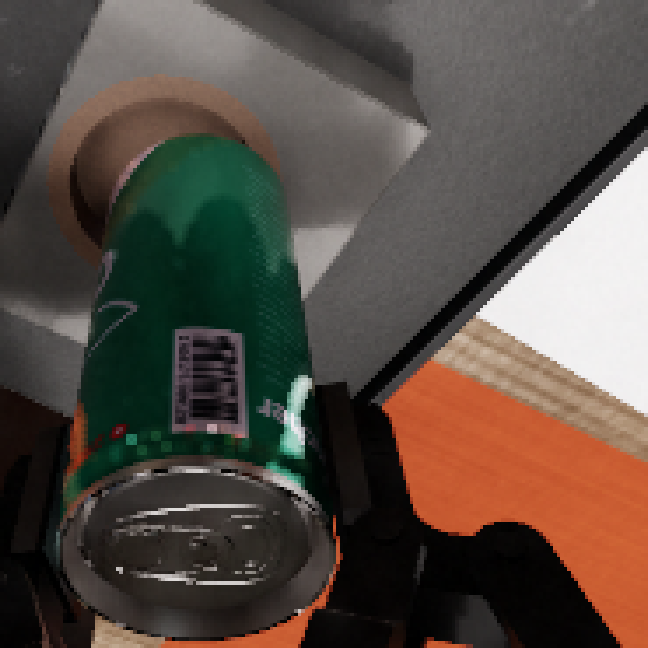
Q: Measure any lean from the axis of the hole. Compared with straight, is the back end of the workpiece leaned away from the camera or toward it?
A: Away from the camera
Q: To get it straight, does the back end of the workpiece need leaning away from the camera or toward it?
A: Toward the camera
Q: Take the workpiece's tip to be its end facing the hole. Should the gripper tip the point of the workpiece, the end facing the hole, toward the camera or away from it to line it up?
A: Away from it
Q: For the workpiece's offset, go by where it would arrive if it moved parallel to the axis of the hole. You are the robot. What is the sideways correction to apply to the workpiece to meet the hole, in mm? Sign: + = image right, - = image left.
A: -10.3 mm
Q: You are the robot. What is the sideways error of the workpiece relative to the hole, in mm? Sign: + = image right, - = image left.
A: +10.3 mm
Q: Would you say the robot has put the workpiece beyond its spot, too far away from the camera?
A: Yes
